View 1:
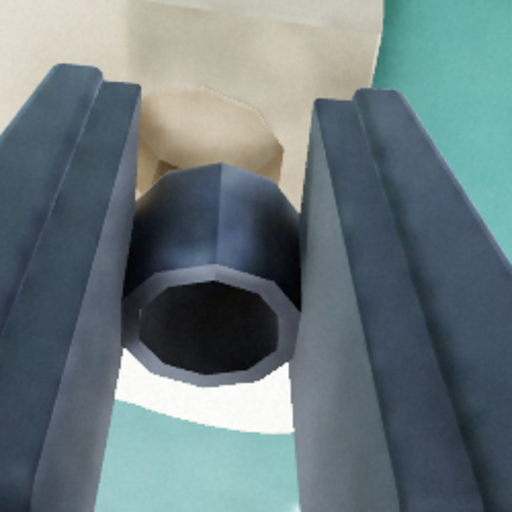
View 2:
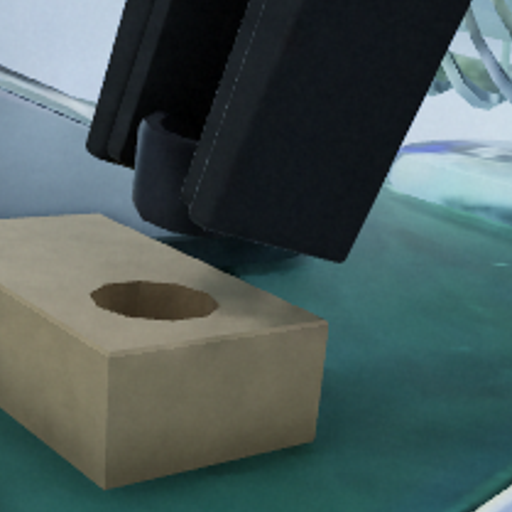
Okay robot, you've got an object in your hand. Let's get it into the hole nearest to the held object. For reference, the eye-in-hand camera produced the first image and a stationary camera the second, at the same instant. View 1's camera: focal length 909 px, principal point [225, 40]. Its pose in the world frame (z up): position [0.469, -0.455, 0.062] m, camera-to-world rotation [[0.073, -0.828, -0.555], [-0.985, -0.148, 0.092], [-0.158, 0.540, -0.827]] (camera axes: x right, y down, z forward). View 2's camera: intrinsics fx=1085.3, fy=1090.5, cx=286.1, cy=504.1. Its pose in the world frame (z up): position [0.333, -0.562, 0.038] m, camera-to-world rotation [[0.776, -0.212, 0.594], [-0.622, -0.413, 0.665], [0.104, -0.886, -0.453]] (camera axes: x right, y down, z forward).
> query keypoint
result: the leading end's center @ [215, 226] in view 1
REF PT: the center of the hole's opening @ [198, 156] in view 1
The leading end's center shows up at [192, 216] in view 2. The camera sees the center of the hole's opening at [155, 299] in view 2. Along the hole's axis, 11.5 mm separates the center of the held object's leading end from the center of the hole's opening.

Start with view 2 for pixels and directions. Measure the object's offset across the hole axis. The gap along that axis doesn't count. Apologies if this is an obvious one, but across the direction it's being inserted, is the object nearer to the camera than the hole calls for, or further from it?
nearer

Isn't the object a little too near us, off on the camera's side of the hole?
Yes

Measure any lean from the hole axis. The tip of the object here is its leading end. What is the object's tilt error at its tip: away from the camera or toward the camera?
The tip is off by 6° away from the camera.

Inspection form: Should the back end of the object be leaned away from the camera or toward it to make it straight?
The back end should be leaned 6° away from the camera.

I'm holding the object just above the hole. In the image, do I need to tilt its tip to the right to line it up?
Yes

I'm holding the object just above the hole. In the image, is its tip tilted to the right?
No

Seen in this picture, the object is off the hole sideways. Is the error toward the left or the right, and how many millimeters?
Toward the right, 4.2 mm

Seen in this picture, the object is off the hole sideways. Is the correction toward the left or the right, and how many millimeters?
Toward the left, 4.2 mm
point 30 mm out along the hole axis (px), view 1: [120, 430]
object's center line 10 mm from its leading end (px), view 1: [209, 321]
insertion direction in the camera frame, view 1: [0.16, -0.54, 0.83]
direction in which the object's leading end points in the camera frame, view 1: [0.03, -0.56, 0.83]
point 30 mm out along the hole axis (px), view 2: [167, 52]
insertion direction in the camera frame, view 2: [-0.10, 0.89, 0.45]
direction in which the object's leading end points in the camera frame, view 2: [-0.17, 0.82, 0.54]
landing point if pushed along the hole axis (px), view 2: [187, 305]
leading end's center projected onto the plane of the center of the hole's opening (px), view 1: [235, 141]
